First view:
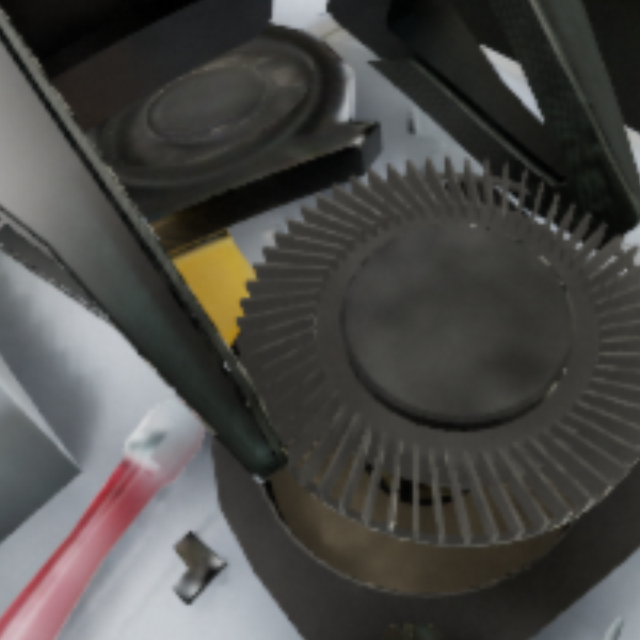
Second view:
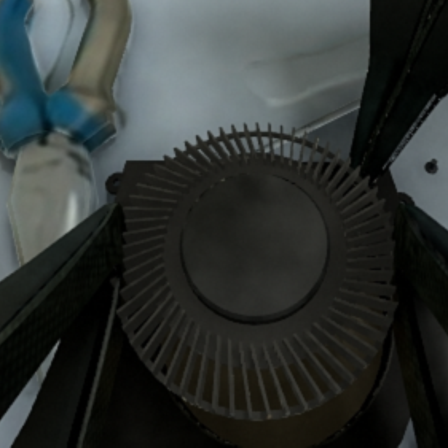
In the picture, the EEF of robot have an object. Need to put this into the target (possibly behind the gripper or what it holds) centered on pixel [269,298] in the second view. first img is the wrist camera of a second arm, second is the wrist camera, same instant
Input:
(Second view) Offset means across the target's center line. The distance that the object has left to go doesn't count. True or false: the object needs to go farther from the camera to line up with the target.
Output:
False

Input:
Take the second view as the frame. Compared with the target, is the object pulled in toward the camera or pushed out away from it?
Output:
Pushed out

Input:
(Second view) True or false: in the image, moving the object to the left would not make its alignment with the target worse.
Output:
False

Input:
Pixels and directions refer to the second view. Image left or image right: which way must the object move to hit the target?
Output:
Image right
